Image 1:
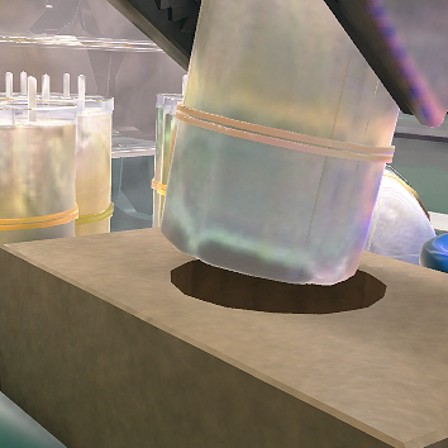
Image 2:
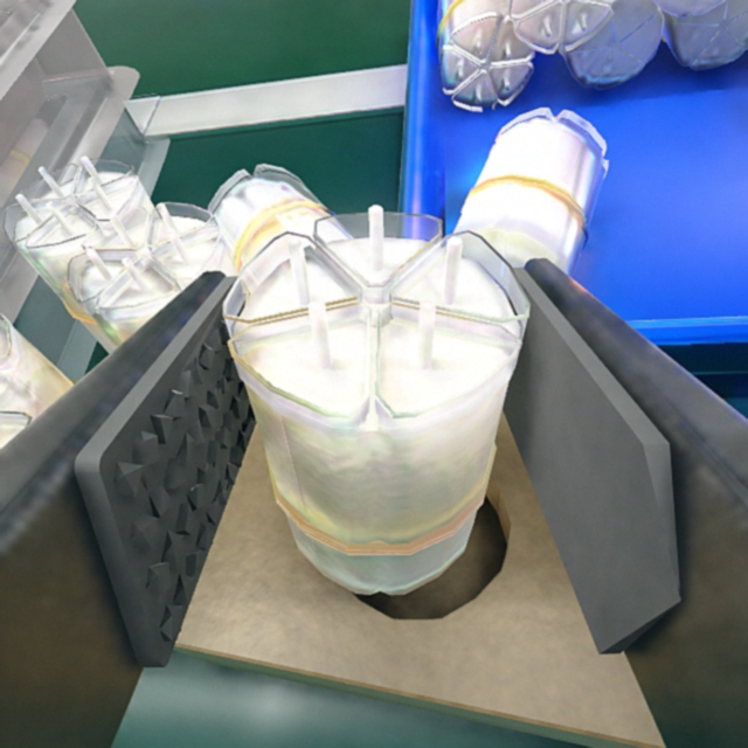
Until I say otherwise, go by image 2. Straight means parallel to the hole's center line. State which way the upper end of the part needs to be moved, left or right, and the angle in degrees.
Left, 8 degrees
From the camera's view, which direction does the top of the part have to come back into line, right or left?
Left
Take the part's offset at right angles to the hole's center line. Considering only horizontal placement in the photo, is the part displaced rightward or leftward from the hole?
It's displaced leftward.
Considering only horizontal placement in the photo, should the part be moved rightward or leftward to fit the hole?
It should be moved rightward.
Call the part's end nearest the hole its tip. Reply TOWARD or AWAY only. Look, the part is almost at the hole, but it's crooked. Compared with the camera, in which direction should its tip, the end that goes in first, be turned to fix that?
AWAY
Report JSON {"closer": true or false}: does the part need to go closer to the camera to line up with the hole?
{"closer": true}
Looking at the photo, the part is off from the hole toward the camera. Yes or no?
No
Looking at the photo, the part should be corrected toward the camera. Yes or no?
Yes
